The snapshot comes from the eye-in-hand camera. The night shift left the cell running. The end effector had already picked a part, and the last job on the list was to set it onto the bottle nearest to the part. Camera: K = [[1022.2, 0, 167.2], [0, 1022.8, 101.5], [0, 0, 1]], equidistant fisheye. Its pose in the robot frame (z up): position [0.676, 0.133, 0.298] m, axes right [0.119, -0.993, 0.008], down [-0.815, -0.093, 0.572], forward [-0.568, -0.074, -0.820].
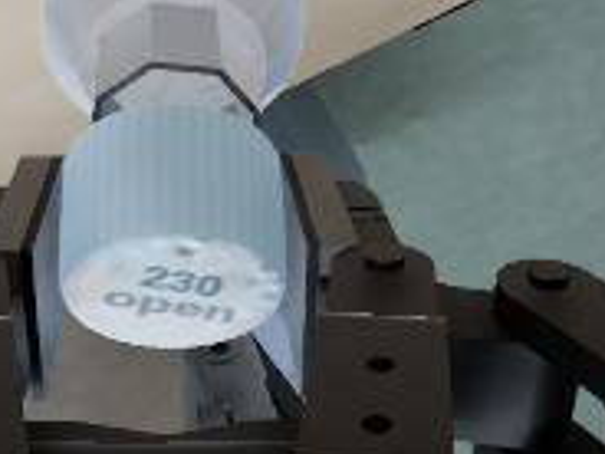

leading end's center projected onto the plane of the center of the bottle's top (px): (171, 147)

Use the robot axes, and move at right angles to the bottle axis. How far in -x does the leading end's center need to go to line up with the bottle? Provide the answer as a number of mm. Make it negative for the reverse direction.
-2.5

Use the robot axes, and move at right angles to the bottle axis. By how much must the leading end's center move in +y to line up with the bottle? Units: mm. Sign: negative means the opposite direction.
-0.2
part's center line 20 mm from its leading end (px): (172, 283)

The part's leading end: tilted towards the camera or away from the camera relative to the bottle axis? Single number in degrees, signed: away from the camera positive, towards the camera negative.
-13

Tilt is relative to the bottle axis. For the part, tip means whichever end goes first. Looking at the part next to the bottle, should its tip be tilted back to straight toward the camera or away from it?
Its tip should be tilted back away from the camera.
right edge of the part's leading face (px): (281, 171)

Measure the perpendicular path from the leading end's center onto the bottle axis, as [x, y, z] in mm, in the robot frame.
[2.5, -0.2, 0.0]

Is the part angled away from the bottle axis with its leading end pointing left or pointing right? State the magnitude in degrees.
right, 1°

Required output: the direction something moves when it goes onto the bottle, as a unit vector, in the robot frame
[0.00, 0.00, -1.00]
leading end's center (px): (172, 172)

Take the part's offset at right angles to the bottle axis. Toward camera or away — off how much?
2.5 mm away from the camera.

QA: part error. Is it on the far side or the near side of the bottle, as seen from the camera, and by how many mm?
Far side, 2.5 mm
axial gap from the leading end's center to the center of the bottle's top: 6.5 mm
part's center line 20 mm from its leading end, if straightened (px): (173, 262)
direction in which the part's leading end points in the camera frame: [0.00, -0.75, 0.67]

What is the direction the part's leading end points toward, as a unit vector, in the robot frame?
[0.23, 0.02, -0.97]
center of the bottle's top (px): (175, 134)
